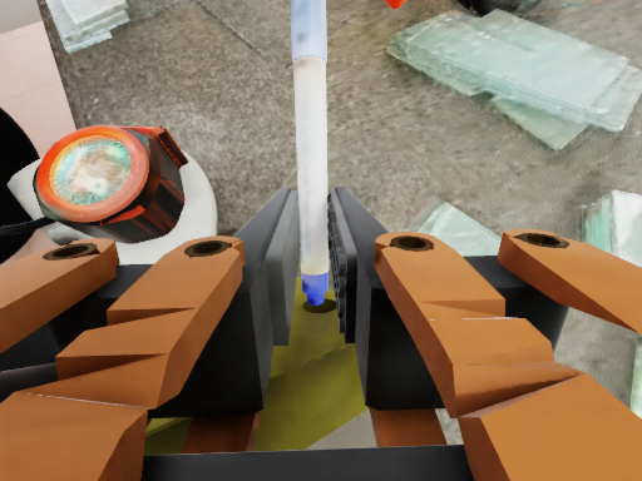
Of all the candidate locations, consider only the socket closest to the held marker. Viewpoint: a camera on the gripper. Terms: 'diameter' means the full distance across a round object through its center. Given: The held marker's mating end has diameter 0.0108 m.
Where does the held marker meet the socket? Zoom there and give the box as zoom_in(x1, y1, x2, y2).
zoom_in(240, 230, 370, 360)
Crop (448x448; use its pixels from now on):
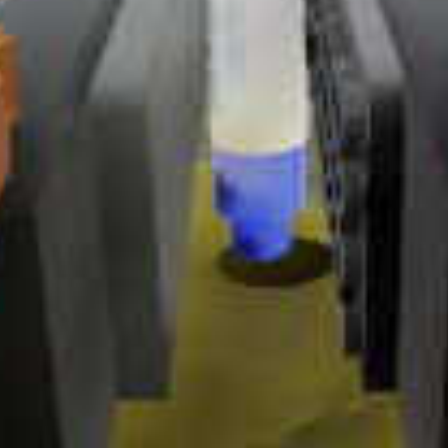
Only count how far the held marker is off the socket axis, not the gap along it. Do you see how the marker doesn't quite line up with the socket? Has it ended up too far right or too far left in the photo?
It's ended up too far left.
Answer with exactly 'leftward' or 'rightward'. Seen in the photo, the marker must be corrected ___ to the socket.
rightward
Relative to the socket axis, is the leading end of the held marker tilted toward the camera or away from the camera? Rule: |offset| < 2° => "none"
none
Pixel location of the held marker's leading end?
[261, 247]
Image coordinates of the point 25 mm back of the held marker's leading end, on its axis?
[256, 37]
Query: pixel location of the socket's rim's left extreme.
[214, 261]
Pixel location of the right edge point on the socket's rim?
[337, 258]
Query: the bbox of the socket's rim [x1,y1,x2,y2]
[215, 235, 336, 287]
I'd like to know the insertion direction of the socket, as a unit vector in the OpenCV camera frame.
[0.02, 0.98, 0.21]
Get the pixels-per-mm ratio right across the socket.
8.5
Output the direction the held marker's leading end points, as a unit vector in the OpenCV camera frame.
[0.02, 0.98, 0.20]
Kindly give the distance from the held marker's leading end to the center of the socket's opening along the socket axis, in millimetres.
2 mm
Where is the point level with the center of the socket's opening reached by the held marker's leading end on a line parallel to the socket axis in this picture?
[261, 260]
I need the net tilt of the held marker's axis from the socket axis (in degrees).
0.2°
